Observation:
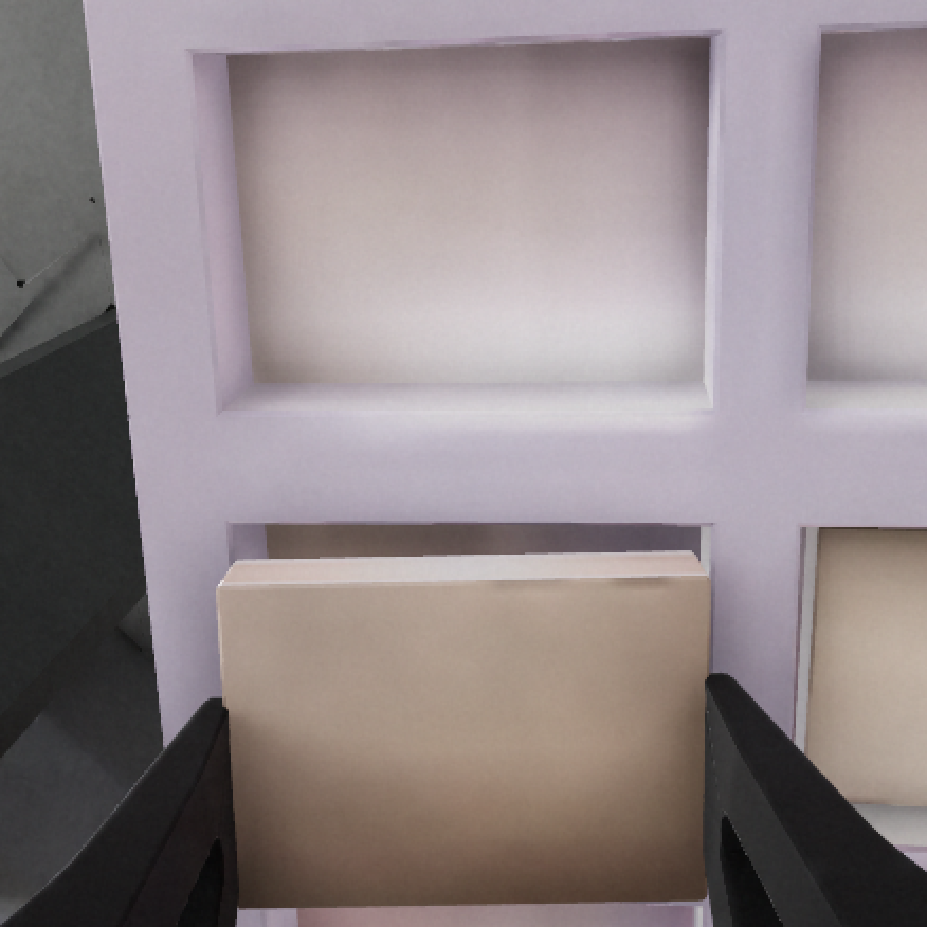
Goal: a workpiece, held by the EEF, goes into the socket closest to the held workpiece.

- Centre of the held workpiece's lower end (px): (467, 710)
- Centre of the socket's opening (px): (471, 684)
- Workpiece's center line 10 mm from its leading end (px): (466, 748)
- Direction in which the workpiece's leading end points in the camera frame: [0.01, -0.17, 0.99]
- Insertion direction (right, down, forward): [0.11, -0.27, 0.96]
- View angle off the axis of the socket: 29 degrees
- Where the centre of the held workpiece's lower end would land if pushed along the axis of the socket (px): (472, 687)
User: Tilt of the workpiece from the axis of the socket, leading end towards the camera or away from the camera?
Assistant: Away
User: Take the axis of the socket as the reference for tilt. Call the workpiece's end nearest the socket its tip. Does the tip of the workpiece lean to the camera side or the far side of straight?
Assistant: It leans to the far side, by 7°.
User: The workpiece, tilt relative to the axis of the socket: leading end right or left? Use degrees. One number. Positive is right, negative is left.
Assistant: -4
